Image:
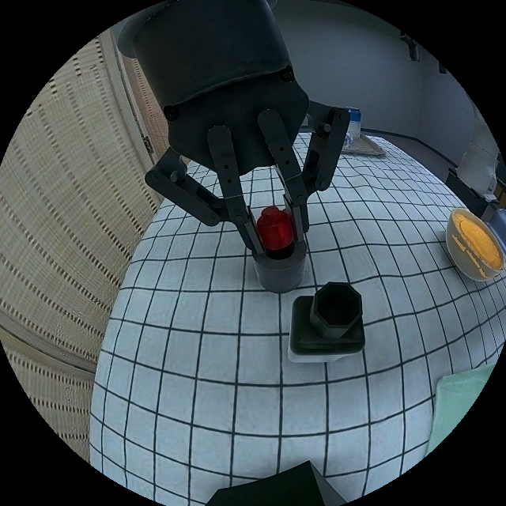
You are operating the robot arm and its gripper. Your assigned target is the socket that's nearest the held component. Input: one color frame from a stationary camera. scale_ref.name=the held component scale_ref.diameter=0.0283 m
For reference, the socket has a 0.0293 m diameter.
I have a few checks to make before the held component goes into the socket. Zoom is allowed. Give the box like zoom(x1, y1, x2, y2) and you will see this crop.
zoom(240, 190, 340, 290)
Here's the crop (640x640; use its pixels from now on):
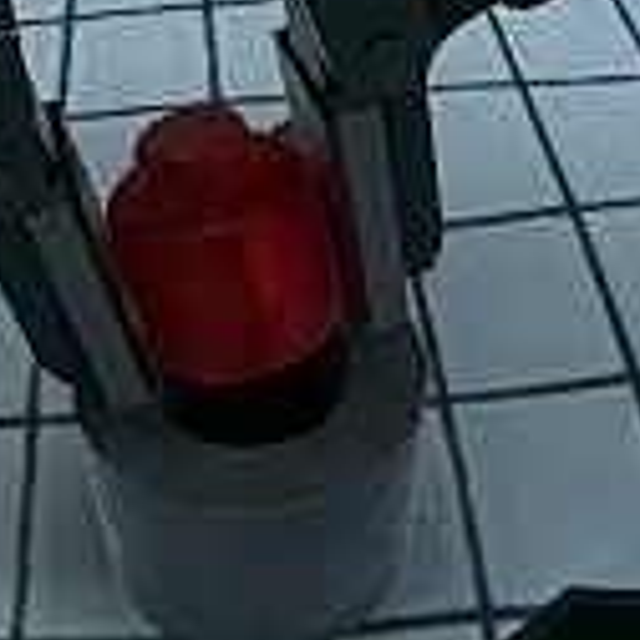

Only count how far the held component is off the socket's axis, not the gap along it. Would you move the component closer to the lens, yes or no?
Yes

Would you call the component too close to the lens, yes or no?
No

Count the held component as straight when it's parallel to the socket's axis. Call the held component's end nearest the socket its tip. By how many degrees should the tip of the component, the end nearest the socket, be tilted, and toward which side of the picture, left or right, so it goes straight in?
10° to the left

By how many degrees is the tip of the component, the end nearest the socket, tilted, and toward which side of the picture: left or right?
10° to the right

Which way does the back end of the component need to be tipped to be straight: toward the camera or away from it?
The back end needs to be tipped toward the camera.

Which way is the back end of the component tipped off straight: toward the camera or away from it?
The back end is tipped away from the camera.

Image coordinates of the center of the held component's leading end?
[244, 315]

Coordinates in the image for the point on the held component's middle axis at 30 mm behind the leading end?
[187, 132]

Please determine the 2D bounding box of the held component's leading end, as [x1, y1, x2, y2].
[146, 254, 344, 384]

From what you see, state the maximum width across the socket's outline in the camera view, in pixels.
206 px

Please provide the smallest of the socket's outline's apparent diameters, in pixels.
153 px

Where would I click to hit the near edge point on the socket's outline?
[254, 447]

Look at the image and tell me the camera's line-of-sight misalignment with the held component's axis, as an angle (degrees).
53°

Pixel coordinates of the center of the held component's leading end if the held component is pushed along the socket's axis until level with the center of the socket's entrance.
[246, 351]

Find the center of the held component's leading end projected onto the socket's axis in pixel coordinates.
[246, 329]

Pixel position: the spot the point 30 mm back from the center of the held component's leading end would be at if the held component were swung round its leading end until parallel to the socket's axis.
[229, 144]
